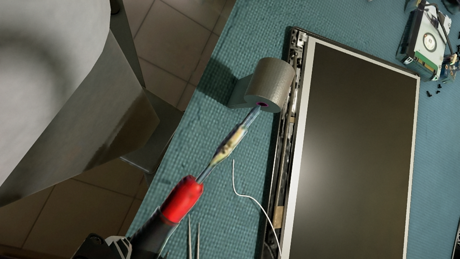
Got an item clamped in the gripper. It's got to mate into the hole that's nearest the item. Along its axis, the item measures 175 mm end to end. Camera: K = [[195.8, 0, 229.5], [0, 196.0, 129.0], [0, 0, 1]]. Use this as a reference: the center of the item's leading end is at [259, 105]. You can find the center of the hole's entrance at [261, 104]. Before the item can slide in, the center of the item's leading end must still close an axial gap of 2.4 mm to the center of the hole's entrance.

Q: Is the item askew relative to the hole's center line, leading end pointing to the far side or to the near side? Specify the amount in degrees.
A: near side, 3 degrees
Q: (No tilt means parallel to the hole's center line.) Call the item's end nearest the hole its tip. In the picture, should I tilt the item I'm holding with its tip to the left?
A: Yes
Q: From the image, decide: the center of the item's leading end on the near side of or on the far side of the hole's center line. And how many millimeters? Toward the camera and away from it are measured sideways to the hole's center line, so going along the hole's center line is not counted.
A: Hard to tell from this view: probably between 9.0 mm to the near side and 1.0 mm to the far side. A closer look or another angle would help.
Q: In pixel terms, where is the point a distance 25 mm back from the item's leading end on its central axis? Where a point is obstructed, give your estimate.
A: [240, 131]
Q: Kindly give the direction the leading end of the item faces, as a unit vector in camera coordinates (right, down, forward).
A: [0.59, -0.80, 0.07]
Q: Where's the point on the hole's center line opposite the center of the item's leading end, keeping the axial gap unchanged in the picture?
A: [260, 107]
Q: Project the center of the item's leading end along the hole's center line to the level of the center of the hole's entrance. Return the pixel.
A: [260, 102]
